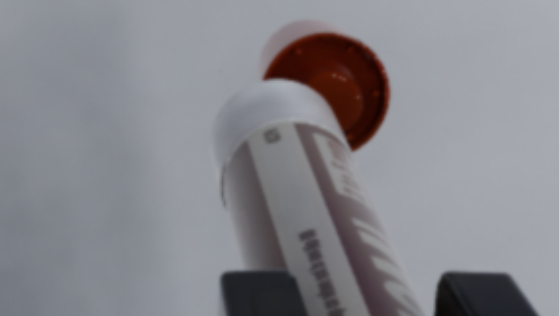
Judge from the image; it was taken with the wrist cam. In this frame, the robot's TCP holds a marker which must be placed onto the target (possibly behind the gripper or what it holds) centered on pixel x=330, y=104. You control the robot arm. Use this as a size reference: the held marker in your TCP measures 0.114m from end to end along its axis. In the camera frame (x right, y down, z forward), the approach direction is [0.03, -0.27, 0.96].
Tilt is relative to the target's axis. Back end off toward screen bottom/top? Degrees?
Toward screen bottom, 6.8°
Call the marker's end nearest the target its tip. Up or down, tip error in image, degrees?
Up 6.8°
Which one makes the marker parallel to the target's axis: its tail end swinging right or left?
left
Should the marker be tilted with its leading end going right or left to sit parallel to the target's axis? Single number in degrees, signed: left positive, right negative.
-1.8
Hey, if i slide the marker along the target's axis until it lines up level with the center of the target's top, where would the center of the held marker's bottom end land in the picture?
[272, 135]
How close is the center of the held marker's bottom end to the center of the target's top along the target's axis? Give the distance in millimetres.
Hard to tell when looking along the axis: about 0 to 19 mm. A side view would help.
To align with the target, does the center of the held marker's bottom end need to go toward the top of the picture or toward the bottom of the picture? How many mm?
4.4 mm up
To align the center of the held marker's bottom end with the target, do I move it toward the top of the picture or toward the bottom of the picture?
up
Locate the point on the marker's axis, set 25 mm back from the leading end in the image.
[298, 208]
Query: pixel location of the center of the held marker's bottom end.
[273, 139]
